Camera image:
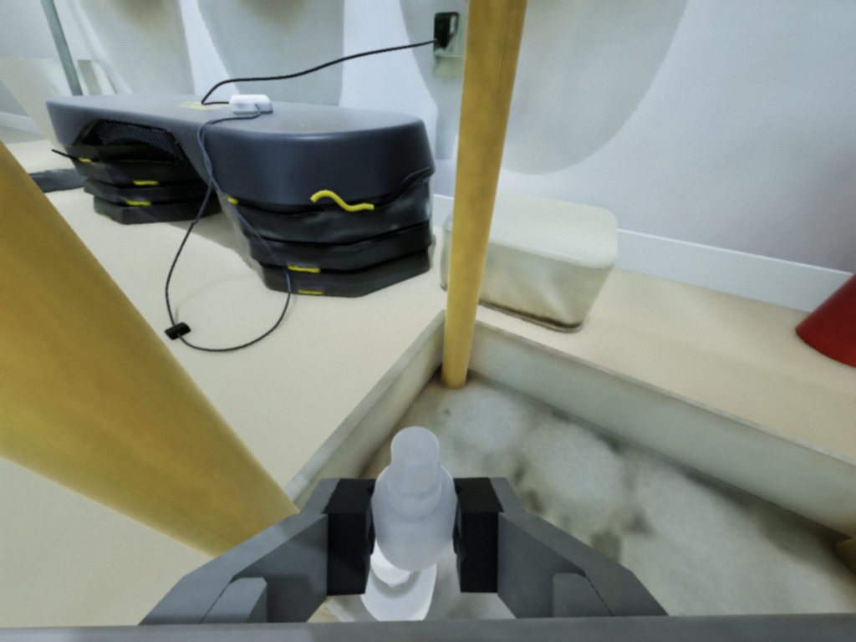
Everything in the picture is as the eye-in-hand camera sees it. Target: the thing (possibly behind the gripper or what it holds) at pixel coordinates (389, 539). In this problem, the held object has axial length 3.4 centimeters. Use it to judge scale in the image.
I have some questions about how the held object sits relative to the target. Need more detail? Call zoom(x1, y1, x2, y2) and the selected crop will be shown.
zoom(290, 392, 540, 642)
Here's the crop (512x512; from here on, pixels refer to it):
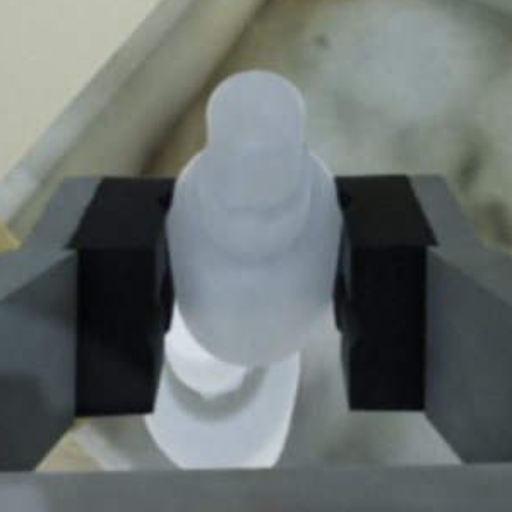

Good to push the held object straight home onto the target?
Not yet. Tilt the held object's top 11 degrees toward the bottom of the picture, pivoting on its lower end. Shift the held object 9.3 mm left and 2.7 mm toward the top of the picture. Then slide it straight on.
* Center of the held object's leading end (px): [254, 267]
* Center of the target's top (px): [204, 302]
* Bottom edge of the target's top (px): [199, 364]
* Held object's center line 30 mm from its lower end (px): [255, 128]
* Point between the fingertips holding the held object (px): [255, 221]
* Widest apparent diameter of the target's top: 116 px
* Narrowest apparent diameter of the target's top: 92 px
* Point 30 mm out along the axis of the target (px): [189, 248]
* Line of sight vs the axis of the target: 13 degrees

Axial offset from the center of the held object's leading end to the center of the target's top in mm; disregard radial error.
Hard to tell from nearly end-on: about 26 to 40 mm. A side view would help.
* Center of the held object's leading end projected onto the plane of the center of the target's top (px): [257, 322]
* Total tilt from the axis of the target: 11 degrees
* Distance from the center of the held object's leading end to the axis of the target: 9.7 mm
